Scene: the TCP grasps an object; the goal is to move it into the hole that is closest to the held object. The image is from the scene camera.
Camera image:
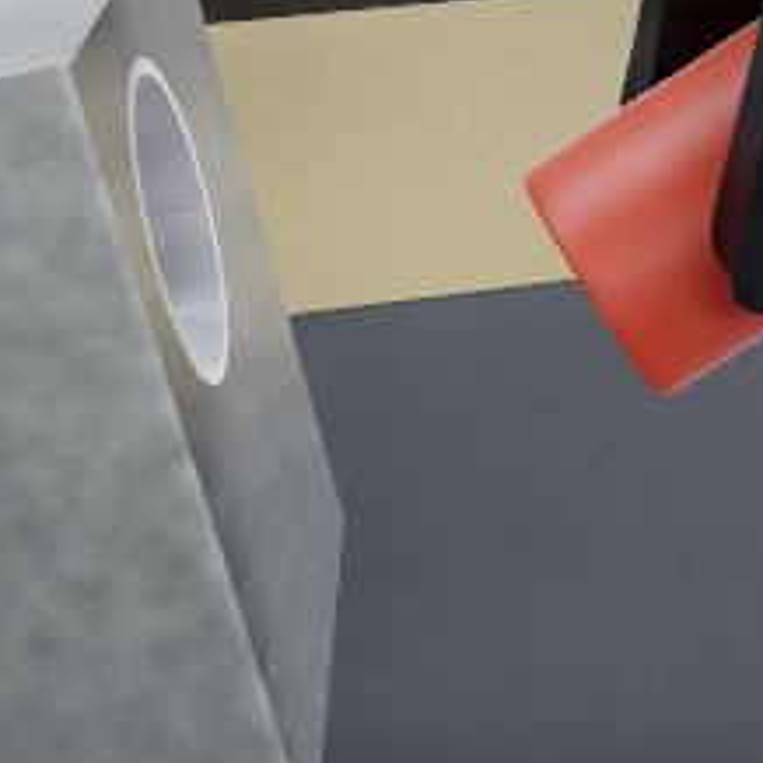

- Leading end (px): x=591, y=287
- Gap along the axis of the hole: 0.0299 m
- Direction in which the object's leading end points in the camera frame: [-0.82, 0.52, 0.23]
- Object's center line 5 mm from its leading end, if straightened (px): x=660, y=272
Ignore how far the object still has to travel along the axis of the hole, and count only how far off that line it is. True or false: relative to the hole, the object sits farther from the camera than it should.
False
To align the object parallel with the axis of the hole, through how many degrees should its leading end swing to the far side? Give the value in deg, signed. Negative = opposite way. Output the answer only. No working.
-1.7
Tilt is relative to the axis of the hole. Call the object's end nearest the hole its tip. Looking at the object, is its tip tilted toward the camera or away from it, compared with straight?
away
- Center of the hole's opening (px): x=181, y=222
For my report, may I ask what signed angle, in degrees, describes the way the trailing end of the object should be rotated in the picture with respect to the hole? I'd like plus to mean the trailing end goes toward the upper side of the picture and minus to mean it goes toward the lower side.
-21.0°
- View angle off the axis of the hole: 78.3 degrees
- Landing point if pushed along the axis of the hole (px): x=194, y=370
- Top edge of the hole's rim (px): x=148, y=73
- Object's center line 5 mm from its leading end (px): x=651, y=249
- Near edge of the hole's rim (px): x=147, y=223
